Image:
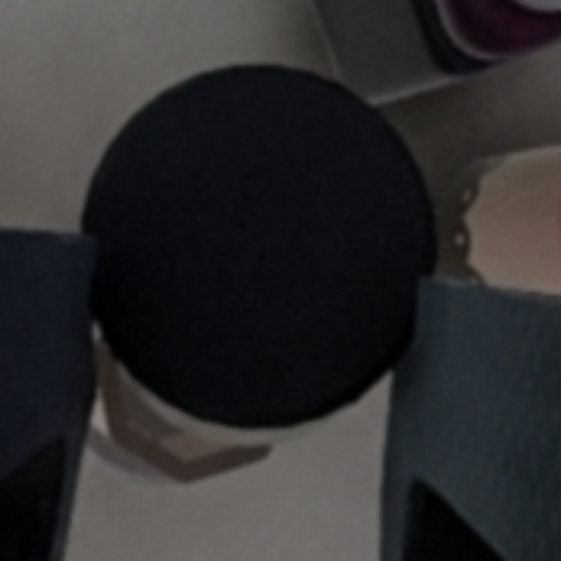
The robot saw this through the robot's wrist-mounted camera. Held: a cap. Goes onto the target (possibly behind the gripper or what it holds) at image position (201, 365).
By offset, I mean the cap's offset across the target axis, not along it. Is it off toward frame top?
Yes

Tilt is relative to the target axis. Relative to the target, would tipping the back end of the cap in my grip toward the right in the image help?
Yes

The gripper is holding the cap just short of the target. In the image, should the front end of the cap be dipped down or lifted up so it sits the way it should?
up

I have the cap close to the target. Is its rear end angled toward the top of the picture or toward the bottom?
Top

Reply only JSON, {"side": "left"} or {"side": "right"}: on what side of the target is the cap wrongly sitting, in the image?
{"side": "right"}

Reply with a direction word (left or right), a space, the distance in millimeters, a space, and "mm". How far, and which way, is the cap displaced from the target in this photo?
right 1.2 mm
